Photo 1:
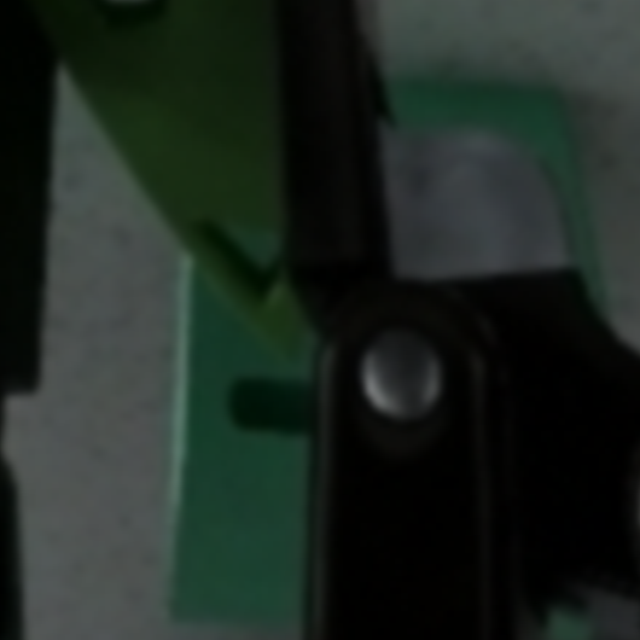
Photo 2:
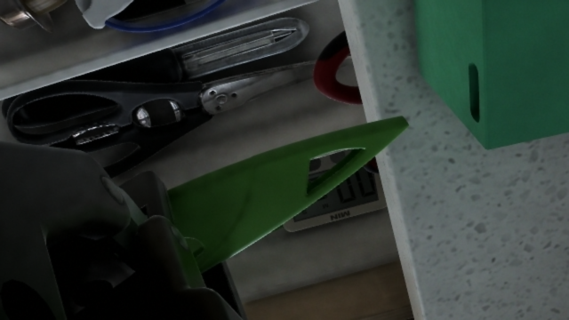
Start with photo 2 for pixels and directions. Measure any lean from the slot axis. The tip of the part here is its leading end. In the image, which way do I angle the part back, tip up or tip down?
Tip down
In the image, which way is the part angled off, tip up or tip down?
Tip up
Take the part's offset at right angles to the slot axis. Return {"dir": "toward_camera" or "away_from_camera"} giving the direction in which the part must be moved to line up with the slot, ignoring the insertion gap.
{"dir": "away_from_camera"}
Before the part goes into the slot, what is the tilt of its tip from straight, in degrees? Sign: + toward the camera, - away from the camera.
+3°
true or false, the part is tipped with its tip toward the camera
true
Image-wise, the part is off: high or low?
Low
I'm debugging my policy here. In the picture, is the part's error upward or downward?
Downward
